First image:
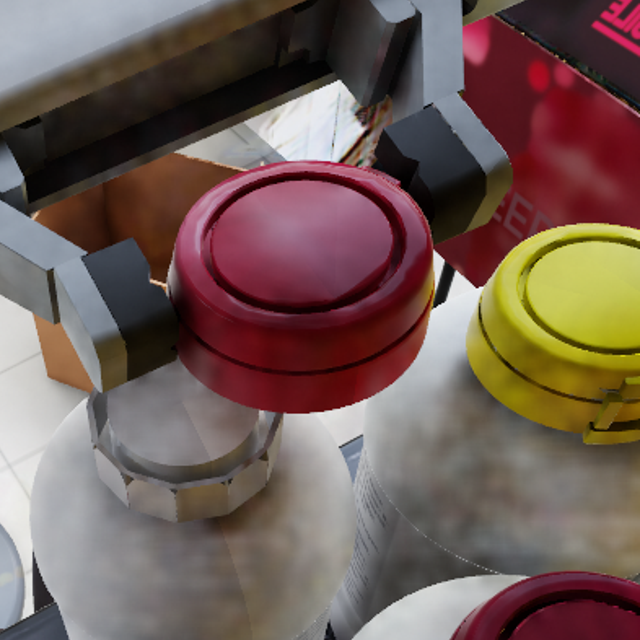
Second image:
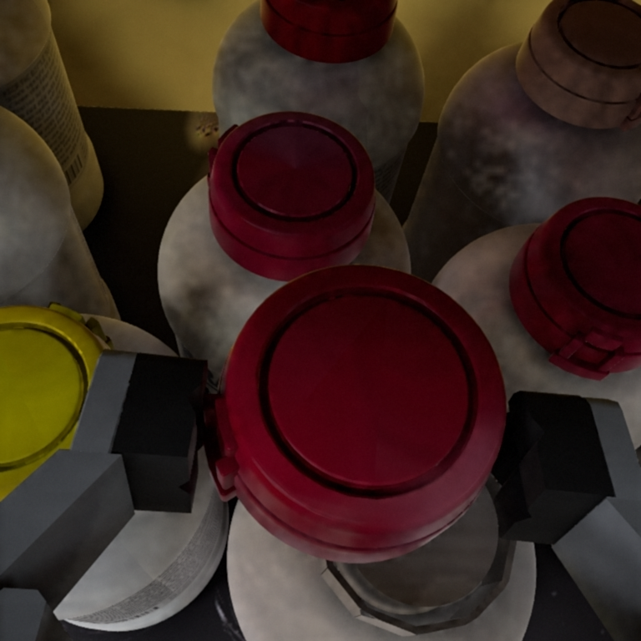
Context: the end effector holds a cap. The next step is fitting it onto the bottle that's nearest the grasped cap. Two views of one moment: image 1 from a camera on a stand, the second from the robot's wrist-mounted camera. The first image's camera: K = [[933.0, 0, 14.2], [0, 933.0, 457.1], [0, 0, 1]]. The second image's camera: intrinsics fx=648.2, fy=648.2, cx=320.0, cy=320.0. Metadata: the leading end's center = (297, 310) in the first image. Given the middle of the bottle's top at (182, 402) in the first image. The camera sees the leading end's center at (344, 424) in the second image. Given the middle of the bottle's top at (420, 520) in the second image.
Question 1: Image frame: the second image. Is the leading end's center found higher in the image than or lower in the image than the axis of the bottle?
higher
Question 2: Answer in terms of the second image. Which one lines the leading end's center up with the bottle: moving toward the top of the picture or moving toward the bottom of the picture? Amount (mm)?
down, 11 mm
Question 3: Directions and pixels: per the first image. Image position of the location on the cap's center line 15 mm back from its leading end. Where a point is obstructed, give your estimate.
(303, 249)
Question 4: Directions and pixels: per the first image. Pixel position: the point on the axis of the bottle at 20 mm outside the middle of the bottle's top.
(178, 339)
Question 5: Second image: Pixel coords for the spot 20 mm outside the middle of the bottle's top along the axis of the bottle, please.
(448, 499)
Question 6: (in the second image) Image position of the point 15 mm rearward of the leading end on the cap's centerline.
(358, 392)
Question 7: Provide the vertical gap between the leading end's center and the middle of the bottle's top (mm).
26 mm
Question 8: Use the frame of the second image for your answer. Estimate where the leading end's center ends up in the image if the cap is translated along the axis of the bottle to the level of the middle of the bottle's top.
(328, 464)
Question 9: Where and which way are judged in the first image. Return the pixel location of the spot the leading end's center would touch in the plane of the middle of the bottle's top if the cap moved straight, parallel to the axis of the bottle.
(288, 399)
